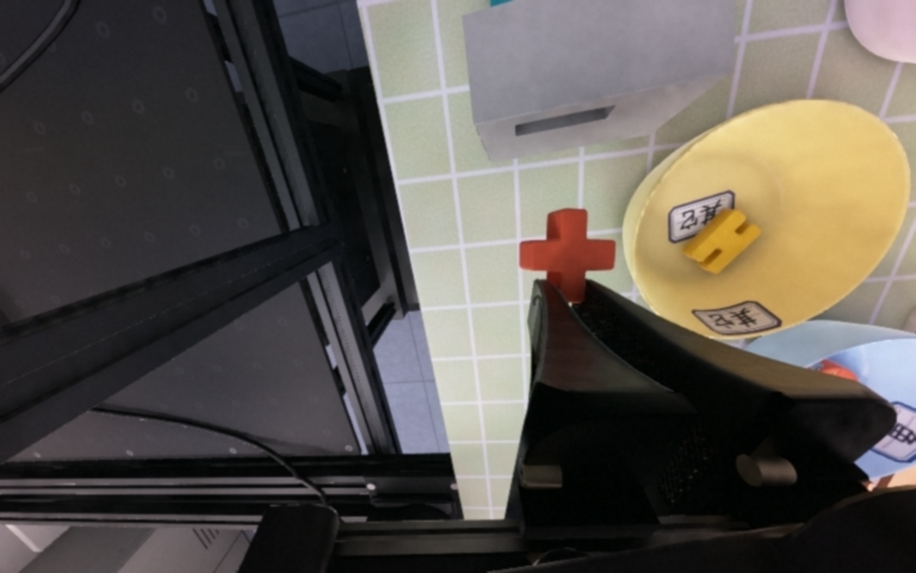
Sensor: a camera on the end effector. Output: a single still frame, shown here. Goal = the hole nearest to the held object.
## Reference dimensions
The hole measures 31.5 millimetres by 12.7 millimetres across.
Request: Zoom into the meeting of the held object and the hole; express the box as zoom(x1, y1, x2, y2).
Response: zoom(370, 0, 700, 330)
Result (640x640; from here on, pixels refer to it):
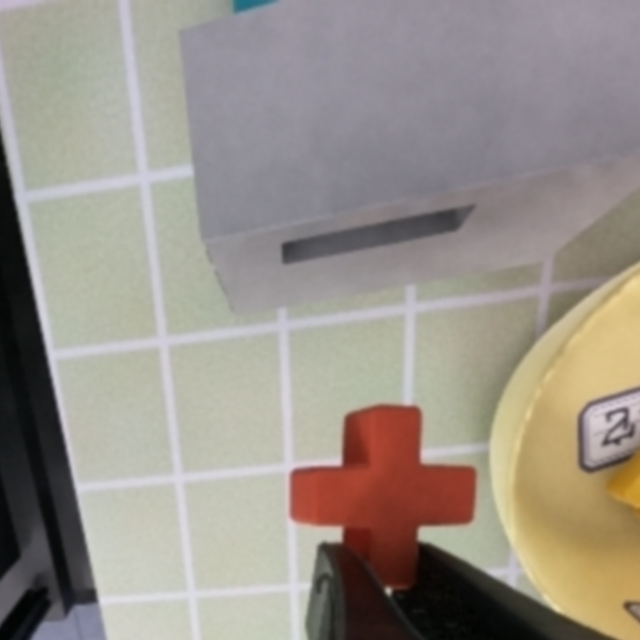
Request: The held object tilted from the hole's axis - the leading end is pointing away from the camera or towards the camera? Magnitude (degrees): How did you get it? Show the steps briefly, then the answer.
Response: If it were straight, the held object would be seen about 87° from end-on
It's seen about 83° from end-on
Its rear end leans 87 - 83 = 4° towards the camera, so its leading end points away from the camera
=> away, 4 deg
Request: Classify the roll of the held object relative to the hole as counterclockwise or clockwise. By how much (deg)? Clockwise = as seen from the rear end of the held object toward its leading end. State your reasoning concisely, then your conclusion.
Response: Across its leading end, its midline runs from (356, 407) to (405, 408)
Matched to the hole, that would run from (354, 409) to (409, 406)
So it's rolled about 22° clockwise
=> clockwise, 22 deg
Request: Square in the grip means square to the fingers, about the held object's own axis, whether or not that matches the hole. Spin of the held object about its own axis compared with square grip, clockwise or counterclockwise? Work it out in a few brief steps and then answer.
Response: Across its leading end, its midline runs from (356, 407) to (405, 408)
Square in the fingers, that would run from (355, 408) to (407, 407)
So it's rolled about 8° clockwise
=> clockwise
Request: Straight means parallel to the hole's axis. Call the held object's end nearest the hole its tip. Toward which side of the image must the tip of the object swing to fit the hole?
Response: Left
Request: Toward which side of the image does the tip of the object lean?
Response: Right
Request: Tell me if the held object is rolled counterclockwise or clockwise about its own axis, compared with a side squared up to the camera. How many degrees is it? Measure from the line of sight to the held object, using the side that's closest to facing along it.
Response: clockwise, 29 deg
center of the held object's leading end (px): (381, 407)
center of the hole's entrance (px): (371, 236)
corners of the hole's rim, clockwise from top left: (281, 242), (478, 202), (457, 231), (282, 265)
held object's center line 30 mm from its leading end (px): (377, 567)
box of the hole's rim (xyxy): [281, 202, 478, 265]
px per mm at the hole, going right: 6.1
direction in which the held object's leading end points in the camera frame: [-0.02, -0.99, -0.12]
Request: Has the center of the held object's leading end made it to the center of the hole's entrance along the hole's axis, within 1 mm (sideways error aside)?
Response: no
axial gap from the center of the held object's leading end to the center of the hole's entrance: 29.7 mm
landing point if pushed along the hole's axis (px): (370, 238)
